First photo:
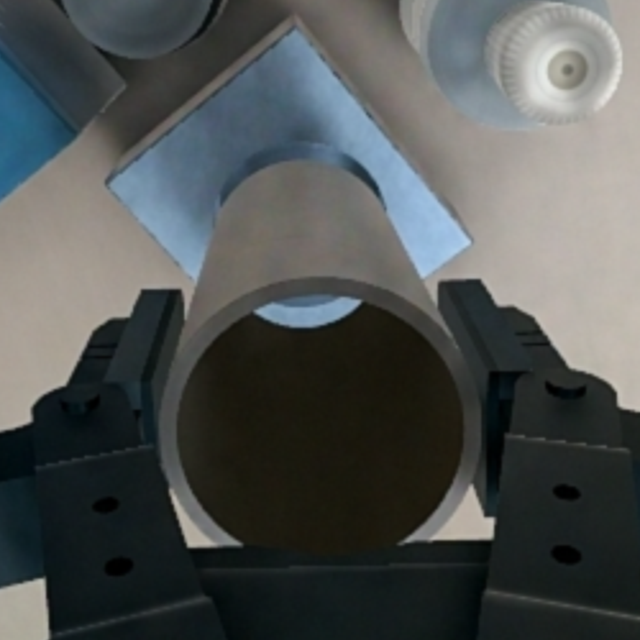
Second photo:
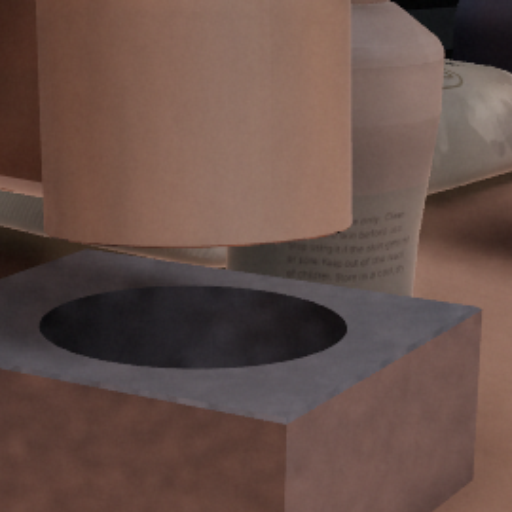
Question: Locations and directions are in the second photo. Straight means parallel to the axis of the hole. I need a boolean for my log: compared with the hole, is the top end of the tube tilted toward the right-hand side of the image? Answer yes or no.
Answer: no
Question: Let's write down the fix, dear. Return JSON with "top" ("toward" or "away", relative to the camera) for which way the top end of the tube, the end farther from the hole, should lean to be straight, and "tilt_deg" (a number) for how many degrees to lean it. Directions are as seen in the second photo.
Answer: {"top": "toward", "tilt_deg": 5}
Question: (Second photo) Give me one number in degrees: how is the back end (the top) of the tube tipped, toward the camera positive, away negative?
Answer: -5°
